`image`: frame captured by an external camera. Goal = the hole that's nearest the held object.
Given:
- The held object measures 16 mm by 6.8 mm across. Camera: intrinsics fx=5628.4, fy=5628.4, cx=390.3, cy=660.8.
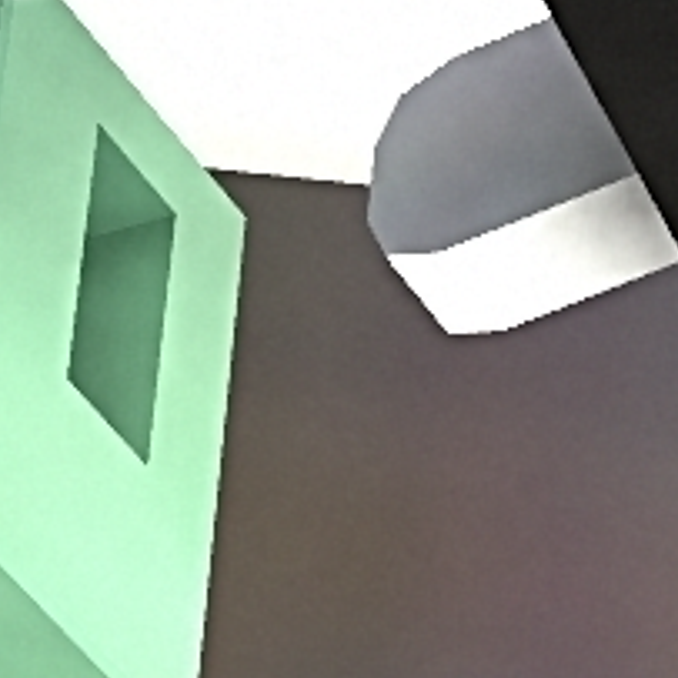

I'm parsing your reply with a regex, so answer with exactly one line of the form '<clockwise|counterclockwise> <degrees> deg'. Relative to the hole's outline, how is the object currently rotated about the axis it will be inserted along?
clockwise 7 deg

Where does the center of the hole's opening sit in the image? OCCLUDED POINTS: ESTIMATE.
(122, 294)

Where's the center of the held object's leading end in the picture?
(402, 222)

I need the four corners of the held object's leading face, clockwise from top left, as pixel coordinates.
(377, 104), (439, 181), (426, 342), (363, 265)

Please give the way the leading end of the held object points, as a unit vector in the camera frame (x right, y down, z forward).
[-0.85, 0.31, 0.42]

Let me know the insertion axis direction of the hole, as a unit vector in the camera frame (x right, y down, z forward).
[-0.89, 0.20, 0.42]

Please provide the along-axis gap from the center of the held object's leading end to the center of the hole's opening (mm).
18.0 mm

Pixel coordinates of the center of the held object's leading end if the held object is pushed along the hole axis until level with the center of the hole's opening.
(126, 295)

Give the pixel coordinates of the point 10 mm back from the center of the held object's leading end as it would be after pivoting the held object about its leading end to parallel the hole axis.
(561, 180)

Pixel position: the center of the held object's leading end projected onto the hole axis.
(398, 220)
